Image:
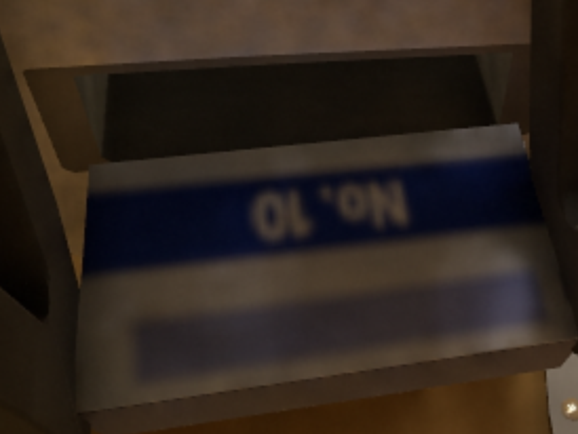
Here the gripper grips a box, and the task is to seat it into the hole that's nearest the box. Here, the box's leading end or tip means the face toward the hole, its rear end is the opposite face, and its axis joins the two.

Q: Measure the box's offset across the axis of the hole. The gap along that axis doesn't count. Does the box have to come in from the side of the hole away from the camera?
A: Yes
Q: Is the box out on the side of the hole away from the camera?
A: Yes
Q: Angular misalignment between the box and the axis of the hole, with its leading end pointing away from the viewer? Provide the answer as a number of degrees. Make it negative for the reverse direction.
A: -13.9
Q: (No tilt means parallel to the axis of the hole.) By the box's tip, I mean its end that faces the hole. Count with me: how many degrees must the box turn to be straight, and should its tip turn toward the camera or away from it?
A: 13.9 degrees, away from the camera.
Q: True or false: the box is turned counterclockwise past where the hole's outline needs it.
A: True
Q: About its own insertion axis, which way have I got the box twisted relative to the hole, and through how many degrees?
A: Counterclockwise, through 1.7 degrees.
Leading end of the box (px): (316, 167)
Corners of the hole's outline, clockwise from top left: (72, 75), (513, 49), (499, 130), (103, 162)
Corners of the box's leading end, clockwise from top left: (86, 162), (519, 121), (503, 171), (117, 212)
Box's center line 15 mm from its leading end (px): (330, 281)
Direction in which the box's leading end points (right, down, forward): [-0.19, -0.90, 0.40]
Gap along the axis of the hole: 8.5 mm
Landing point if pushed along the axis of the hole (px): (310, 118)
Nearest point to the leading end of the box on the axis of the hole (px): (315, 155)
